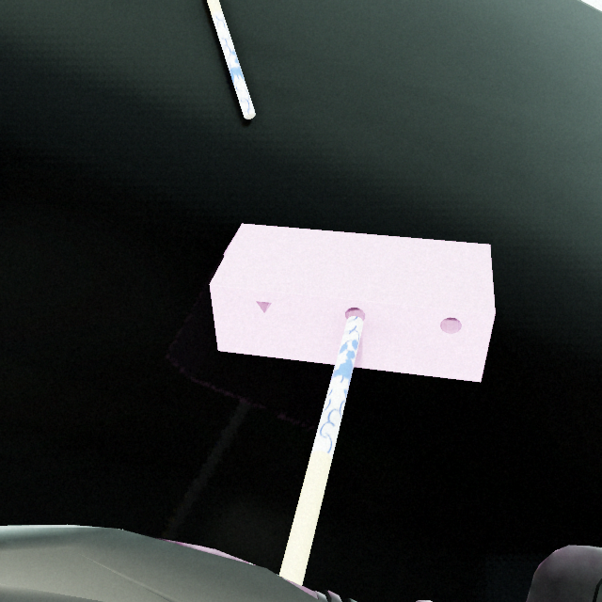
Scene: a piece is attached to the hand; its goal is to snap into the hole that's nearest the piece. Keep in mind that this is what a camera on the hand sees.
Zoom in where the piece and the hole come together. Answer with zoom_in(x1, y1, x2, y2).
zoom_in(300, 300, 400, 400)
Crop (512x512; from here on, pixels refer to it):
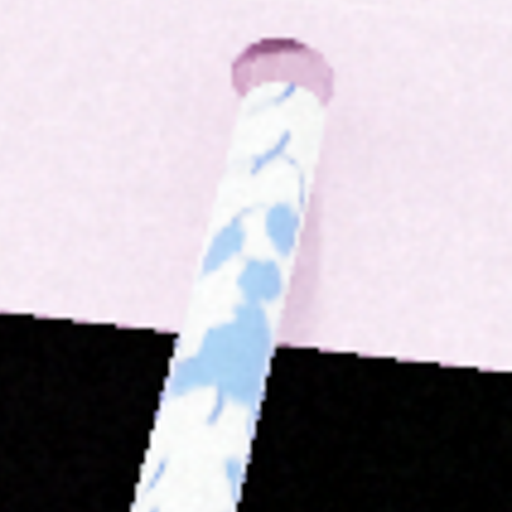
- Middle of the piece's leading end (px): (284, 109)
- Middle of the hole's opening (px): (282, 79)
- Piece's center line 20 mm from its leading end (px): (245, 265)
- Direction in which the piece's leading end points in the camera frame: [0.22, -0.59, 0.78]
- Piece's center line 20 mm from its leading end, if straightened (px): (252, 266)
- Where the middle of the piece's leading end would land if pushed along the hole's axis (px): (286, 101)

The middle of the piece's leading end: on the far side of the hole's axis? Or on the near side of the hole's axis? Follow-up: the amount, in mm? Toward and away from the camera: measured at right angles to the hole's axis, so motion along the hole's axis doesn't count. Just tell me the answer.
2 mm to the far side

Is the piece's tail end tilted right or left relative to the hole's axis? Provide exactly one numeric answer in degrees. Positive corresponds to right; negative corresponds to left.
-2

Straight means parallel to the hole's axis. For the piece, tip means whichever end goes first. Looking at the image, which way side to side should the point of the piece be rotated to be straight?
Left

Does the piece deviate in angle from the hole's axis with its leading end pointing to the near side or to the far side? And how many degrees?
0°

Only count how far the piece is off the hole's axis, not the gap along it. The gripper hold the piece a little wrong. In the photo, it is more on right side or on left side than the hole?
Right side

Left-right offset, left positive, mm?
-1 mm
